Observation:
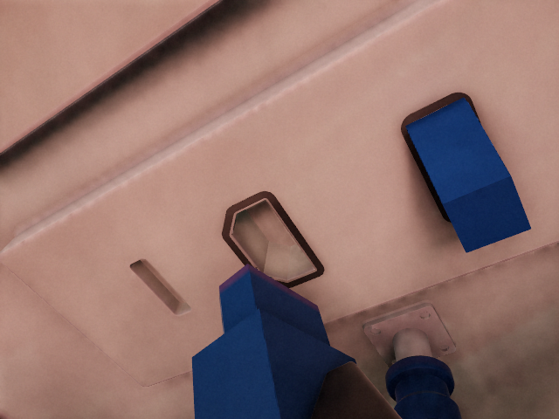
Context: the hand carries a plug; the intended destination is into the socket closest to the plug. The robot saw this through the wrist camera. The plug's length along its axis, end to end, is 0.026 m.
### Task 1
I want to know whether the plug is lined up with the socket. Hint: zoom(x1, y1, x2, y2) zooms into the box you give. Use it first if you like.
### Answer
zoom(110, 79, 450, 419)
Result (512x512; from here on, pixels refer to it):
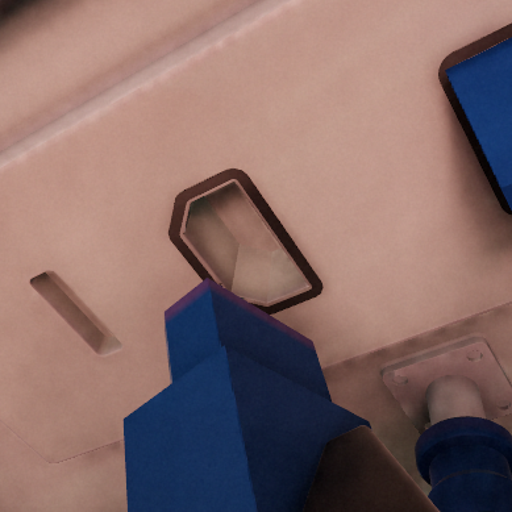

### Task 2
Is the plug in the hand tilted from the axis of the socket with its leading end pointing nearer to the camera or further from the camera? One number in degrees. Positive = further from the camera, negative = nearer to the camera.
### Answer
-6

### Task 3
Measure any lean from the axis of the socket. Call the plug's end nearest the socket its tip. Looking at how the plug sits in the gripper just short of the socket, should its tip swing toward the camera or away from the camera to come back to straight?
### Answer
Its tip should swing 6° away from the camera.

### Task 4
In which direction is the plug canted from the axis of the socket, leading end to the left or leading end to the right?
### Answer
left

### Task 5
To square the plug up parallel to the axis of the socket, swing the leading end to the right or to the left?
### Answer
right

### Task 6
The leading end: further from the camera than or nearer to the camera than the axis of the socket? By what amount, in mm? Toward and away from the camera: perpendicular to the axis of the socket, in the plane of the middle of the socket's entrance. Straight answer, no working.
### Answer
nearer, 4.0 mm

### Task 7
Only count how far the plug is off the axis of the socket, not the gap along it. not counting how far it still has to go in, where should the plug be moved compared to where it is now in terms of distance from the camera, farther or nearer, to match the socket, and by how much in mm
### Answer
farther, 4.0 mm

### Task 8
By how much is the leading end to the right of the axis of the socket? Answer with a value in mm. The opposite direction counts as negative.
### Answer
1.0

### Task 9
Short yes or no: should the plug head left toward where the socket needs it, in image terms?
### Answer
Yes

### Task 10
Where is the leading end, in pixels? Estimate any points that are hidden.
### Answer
(235, 332)

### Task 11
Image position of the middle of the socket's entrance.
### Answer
(239, 252)

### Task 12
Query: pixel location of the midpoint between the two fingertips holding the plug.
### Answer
(296, 497)

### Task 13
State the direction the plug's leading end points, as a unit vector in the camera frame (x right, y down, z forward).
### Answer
[-0.19, -0.63, 0.75]

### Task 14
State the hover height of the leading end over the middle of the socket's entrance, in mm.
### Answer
18.6 mm

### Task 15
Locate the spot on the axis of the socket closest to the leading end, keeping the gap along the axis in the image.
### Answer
(221, 358)

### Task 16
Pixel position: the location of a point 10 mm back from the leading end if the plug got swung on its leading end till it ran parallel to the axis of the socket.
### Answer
(223, 410)

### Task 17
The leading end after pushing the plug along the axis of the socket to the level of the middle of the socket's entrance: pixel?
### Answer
(251, 228)
